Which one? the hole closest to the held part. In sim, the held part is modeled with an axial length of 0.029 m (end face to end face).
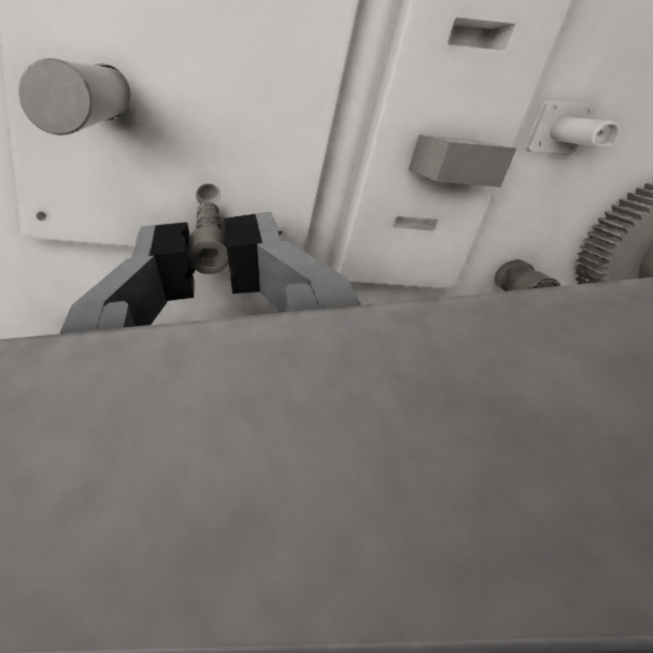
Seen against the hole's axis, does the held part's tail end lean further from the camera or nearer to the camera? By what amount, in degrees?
8.3 deg further
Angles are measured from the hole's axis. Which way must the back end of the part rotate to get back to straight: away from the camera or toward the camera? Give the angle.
Toward the camera, 8.3°
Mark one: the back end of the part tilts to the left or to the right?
left
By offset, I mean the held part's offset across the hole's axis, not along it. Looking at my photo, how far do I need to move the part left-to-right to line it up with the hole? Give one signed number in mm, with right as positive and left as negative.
+1 mm
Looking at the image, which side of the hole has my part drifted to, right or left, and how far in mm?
Left, 1 mm
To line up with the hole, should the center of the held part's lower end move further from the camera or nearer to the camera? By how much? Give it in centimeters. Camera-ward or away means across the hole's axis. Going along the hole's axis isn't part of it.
0.5 cm nearer
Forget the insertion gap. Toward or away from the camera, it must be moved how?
Toward the camera
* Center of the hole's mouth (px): [208, 195]
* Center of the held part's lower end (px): [208, 211]
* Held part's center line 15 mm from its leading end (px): [208, 233]
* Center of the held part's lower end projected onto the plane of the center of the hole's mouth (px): [207, 209]
